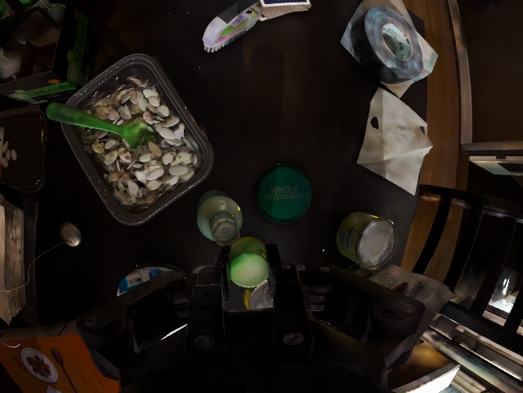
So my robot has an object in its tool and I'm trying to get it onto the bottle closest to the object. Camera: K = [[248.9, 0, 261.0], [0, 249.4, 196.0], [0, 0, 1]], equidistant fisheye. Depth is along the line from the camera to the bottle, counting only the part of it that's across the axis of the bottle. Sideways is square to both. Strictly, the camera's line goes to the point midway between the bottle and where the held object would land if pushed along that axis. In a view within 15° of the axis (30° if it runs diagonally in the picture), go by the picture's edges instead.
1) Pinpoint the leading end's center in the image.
(248, 257)
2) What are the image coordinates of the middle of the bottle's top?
(227, 235)
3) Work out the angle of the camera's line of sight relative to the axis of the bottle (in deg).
16°
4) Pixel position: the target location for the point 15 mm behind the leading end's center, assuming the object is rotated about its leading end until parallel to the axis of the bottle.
(253, 265)
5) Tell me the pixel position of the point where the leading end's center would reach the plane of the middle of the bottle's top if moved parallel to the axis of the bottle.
(239, 242)
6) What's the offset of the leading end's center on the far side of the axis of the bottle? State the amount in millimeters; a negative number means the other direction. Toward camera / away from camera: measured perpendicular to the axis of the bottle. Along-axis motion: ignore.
10
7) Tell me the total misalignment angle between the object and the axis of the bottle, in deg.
12°
